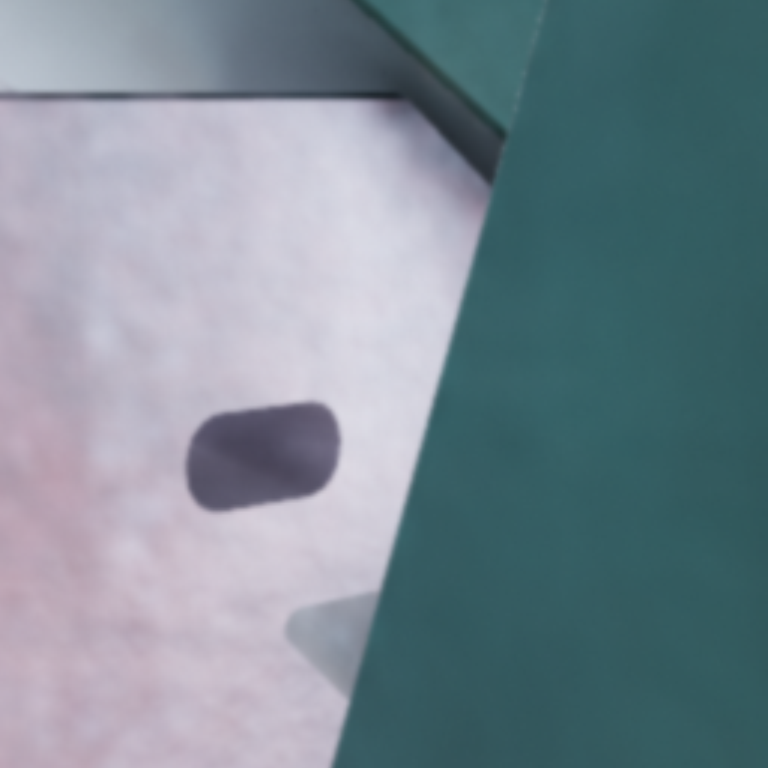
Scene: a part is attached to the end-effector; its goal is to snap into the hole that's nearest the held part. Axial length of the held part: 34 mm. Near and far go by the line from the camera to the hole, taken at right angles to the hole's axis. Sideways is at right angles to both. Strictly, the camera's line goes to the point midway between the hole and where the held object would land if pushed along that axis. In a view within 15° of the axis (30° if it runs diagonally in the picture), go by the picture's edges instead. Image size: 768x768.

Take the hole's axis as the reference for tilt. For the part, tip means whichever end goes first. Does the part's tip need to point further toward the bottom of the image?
Yes

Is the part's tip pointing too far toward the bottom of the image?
No

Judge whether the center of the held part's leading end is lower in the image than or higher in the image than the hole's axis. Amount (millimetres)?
Lower, 6.4 mm

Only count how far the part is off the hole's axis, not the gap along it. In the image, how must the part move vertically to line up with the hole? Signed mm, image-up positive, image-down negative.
+6.4 mm

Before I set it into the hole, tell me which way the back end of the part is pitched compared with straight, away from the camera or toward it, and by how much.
Away from the camera by 6°

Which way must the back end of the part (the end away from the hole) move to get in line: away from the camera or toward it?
Toward it
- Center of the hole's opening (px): [265, 456]
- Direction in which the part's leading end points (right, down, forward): [-0.43, -0.38, 0.82]
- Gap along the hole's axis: 10.8 mm
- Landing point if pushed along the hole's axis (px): [239, 553]
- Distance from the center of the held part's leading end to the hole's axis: 6.5 mm
